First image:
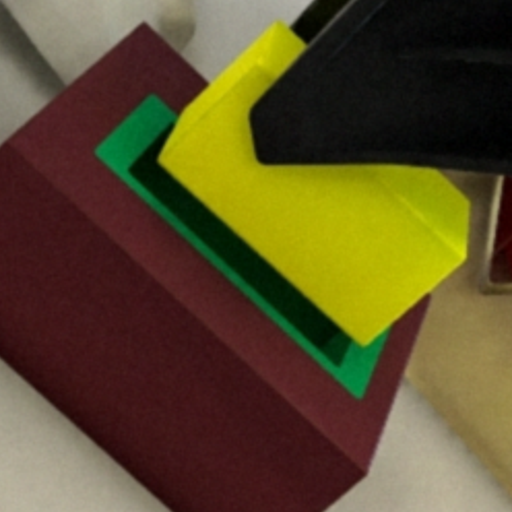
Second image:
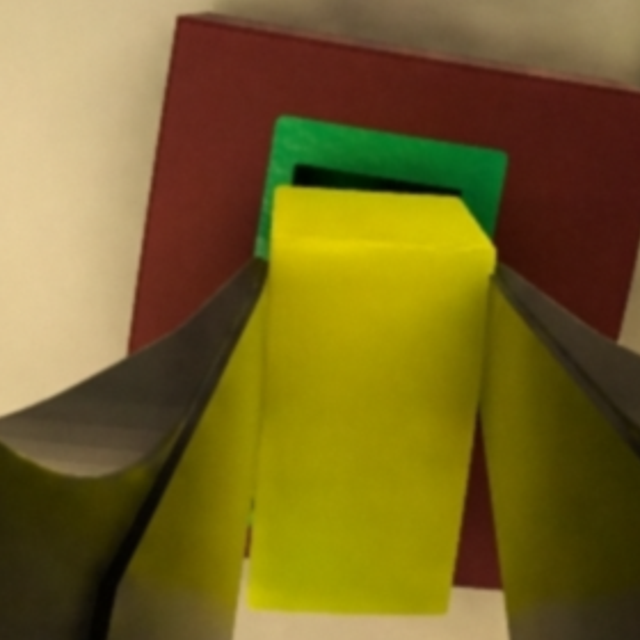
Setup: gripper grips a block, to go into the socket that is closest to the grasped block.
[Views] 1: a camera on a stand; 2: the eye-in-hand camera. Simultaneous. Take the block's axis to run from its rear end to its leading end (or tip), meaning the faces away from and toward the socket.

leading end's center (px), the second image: [353, 362]
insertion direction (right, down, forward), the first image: [-0.70, 0.64, 0.33]
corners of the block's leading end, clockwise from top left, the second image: [275, 183], [460, 195], [423, 517], [253, 509]
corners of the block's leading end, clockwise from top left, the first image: [182, 110], [374, 287], [362, 350], [154, 161]
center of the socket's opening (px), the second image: [354, 349]
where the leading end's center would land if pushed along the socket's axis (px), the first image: [254, 243]

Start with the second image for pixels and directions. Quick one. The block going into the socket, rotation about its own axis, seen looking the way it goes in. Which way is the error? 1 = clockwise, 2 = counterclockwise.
2

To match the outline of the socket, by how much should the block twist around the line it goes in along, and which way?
Clockwise, 5°.
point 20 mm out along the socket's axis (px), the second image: [355, 393]

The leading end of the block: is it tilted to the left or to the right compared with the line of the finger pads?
left

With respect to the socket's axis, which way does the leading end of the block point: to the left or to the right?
left

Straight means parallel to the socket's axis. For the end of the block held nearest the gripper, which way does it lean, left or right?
right
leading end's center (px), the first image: [270, 228]
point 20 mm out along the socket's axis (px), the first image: [315, 183]
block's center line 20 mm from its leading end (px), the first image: [335, 168]

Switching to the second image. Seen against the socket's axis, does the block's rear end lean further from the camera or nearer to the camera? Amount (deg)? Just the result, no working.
further, 2 deg

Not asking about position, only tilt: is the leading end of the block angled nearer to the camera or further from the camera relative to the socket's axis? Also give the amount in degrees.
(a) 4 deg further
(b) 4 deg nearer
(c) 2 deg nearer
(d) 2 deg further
c
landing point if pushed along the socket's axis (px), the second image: [353, 351]
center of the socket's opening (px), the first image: [252, 241]

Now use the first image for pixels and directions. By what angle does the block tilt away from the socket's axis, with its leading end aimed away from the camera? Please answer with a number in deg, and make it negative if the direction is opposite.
-3

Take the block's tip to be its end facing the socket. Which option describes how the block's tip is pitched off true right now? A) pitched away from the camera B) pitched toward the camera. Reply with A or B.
B
